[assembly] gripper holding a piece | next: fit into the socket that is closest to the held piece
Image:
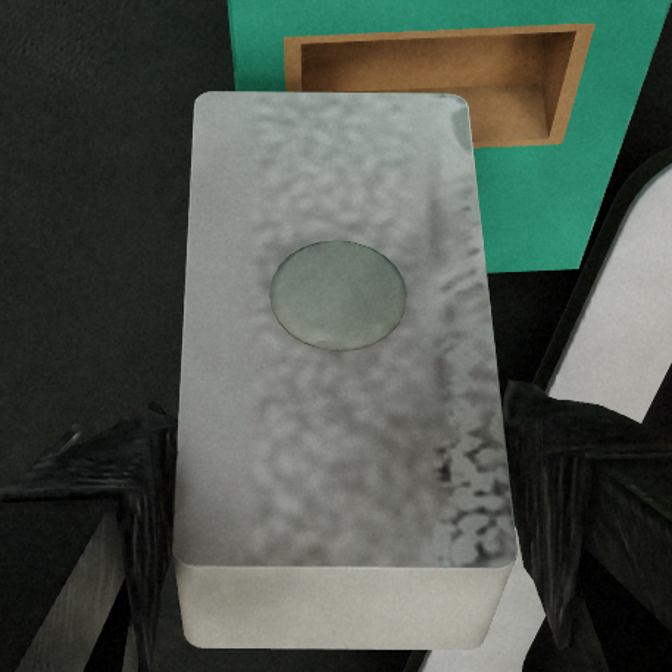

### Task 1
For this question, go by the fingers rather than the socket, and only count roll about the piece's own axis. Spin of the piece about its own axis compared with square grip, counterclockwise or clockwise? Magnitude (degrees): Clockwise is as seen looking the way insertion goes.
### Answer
1° clockwise
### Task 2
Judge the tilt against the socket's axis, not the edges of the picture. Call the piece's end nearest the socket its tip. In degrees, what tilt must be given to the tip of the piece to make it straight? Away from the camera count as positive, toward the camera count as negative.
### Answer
-8°
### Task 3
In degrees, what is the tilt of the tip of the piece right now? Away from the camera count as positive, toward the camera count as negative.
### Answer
+8°
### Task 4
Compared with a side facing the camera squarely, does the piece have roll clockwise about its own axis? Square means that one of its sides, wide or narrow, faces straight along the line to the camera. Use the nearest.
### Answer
Yes
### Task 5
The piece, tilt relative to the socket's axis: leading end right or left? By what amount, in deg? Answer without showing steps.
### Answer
1° right
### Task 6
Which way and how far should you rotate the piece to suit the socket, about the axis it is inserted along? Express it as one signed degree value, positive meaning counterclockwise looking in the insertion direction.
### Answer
+2°
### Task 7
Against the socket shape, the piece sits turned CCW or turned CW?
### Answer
CW
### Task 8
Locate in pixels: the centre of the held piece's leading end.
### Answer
(328, 151)
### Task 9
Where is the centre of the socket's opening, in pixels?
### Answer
(431, 94)
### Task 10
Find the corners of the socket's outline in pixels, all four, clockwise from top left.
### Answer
(300, 43), (576, 31), (548, 139), (302, 150)
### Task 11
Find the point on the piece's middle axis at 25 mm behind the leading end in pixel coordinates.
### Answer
(331, 291)
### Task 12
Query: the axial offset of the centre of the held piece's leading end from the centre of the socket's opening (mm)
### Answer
8.6
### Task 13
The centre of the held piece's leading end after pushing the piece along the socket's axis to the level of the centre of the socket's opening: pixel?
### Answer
(325, 101)
